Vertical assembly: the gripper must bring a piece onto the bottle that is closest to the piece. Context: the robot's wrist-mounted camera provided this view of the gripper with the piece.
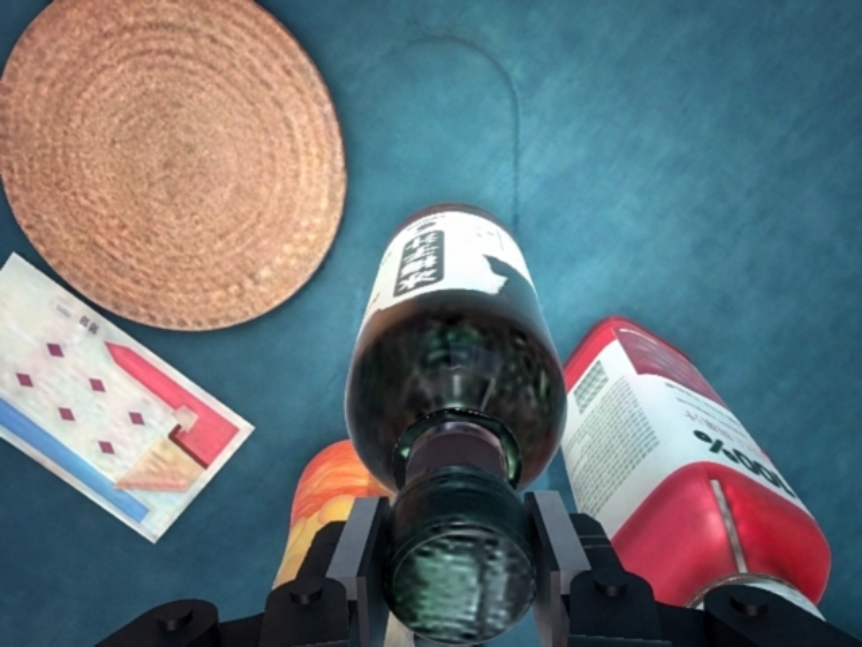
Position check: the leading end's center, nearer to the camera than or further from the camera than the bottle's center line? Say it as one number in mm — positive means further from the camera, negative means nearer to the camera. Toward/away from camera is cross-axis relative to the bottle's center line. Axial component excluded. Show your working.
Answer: Leading end at (457, 526), bottle at (457, 508)
Gap along the axis ≈ 11.0 mm
Pushed straight on, it lands at (456, 495)
Its miss has a component of 12.5 px nearer to the camera
Scale that way ≈ 3.85 px/mm
Offset = 12.5 / 3.85 = 3.2 mm
=> -3.2

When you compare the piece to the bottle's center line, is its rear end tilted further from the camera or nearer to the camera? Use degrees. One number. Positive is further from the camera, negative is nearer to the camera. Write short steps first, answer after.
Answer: If it were straight, the piece would be seen about 36° from end-on
It's seen about 36° from end-on
Its rear end leans 36 - 36 = 0°
=> 0

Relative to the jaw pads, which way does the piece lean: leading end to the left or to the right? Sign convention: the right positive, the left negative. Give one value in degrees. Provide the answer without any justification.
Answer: -1

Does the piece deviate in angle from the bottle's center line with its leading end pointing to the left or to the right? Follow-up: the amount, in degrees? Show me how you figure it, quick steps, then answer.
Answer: Leading end at (457, 526)
10 mm back along its center line: (458, 557)
If it were straight, that would be at (458, 557)
The difference has a component of 0.4 px to the right
At about 5.17 px/mm, that's 0.4 / 5.17 = 0.1 mm
Its rear end leans asin(0.1 / 10) = 1° that way, so its leading end points to the left
=> 1 degree left

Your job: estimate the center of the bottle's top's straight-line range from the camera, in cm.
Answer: 16.4 cm

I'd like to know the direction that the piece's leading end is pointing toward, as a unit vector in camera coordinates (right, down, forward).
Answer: [0.01, -0.35, 0.94]

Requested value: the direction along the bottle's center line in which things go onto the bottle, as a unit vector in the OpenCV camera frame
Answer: [0.02, -0.34, 0.94]

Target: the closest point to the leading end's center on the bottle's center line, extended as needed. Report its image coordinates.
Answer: (458, 539)
